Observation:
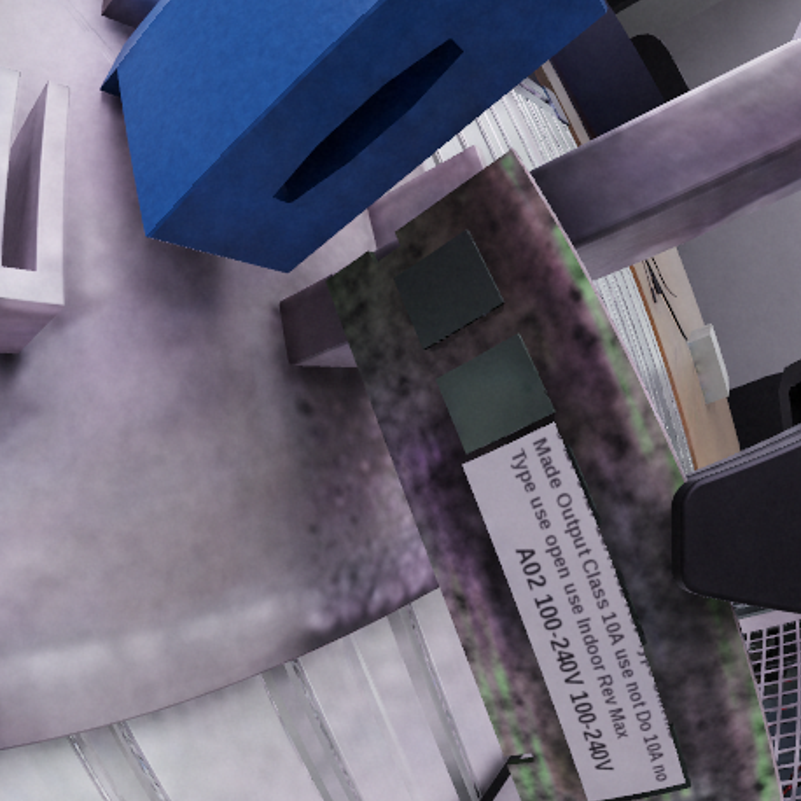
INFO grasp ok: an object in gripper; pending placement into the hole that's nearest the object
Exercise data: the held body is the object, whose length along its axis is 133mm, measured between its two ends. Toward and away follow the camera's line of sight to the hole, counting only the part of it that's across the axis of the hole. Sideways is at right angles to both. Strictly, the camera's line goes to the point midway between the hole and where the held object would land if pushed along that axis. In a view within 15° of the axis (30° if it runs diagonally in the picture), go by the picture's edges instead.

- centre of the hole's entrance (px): (364, 126)
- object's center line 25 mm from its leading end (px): (496, 396)
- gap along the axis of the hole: 17.5 mm
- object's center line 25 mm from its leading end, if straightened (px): (504, 391)
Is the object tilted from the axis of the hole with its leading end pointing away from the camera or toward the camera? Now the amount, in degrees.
2 deg toward
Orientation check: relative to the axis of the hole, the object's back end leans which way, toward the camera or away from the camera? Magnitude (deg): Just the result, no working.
2 deg away
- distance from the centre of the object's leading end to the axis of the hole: 0.4 mm
